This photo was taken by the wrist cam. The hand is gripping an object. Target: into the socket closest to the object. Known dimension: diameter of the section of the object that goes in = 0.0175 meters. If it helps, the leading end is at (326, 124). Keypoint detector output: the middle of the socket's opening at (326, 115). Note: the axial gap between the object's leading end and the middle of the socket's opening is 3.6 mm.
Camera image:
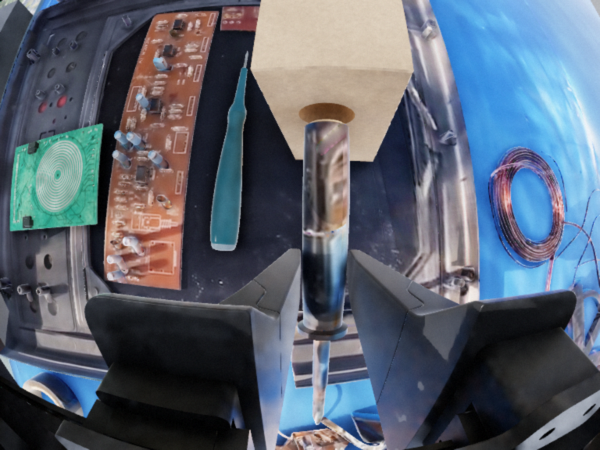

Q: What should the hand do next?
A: Tilt the object's tail end 6 degrees toward the camera, pivoting on its leading end. Then push it straight in.
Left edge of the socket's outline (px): (298, 114)
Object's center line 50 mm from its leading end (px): (324, 255)
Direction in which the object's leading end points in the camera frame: [0.02, -1.00, -0.04]
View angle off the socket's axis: 65 degrees
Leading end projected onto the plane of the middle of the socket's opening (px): (326, 116)
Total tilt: 6 degrees
